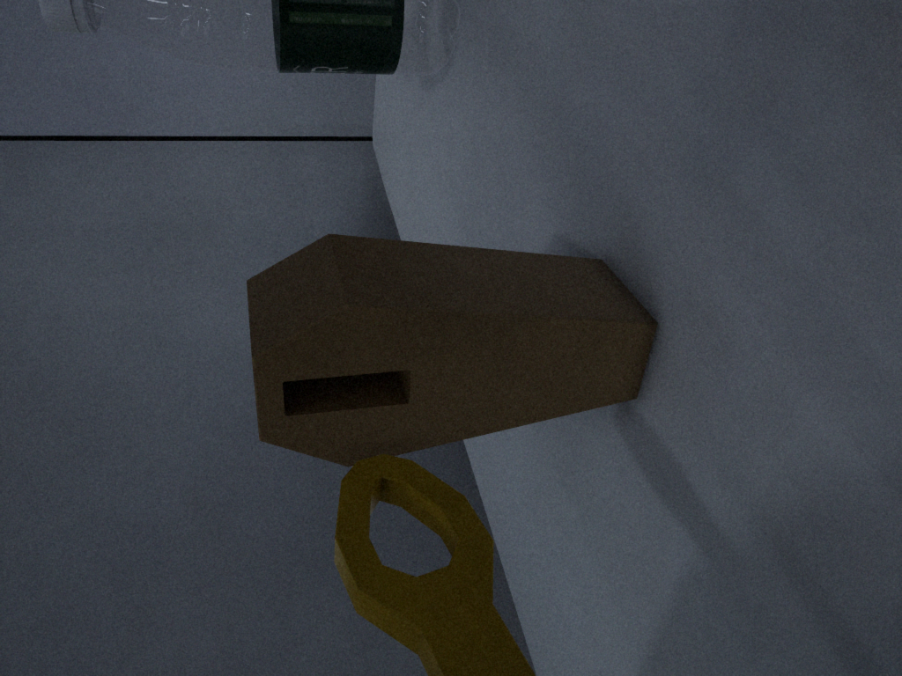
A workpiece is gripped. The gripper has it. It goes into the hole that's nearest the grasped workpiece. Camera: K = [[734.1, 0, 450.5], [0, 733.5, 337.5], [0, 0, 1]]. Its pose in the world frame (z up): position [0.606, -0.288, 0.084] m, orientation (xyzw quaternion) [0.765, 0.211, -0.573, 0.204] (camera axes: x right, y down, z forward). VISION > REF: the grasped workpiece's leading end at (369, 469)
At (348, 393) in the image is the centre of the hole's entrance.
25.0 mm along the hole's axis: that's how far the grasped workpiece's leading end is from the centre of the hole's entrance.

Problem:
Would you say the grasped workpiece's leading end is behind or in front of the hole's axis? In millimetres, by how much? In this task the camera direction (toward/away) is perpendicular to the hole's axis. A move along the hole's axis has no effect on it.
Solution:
behind, 2 mm
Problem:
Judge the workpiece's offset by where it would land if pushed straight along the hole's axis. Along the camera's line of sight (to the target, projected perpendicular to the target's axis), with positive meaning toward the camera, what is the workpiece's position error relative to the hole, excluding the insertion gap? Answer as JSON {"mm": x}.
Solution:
{"mm": -2}
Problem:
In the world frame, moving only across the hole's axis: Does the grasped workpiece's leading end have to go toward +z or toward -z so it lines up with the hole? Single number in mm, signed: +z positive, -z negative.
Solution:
+1
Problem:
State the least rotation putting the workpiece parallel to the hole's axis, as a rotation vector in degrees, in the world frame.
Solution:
[0, -12, 3]
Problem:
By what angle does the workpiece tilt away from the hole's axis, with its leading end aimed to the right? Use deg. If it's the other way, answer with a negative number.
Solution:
-12
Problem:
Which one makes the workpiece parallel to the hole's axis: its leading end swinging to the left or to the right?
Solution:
right
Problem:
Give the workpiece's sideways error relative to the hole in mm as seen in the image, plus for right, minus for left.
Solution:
+1 mm
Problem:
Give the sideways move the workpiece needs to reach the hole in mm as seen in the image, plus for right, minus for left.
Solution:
-1 mm
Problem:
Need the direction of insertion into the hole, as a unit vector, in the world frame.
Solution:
[-1.00, 0.00, 0.00]
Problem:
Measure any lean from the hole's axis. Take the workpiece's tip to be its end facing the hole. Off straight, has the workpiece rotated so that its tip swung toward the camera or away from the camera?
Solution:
Toward the camera
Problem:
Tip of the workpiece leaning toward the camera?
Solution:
Yes
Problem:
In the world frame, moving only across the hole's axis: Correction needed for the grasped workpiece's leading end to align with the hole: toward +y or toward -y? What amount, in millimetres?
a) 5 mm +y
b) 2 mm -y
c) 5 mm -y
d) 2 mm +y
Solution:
d
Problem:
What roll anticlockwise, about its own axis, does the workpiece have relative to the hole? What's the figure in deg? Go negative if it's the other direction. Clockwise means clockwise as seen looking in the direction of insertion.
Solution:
-1
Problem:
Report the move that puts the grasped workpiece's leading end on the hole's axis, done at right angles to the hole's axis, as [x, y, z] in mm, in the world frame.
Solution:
[0.0, 1.5, 1.0]
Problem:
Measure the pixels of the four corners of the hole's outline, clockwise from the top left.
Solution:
(282, 381), (411, 369), (409, 403), (284, 416)
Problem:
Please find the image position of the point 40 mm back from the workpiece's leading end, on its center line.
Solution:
(453, 624)
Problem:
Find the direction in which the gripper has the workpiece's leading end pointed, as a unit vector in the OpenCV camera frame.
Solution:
[-0.45, -0.57, 0.69]
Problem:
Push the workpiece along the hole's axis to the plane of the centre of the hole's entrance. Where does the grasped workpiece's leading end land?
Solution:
(352, 397)
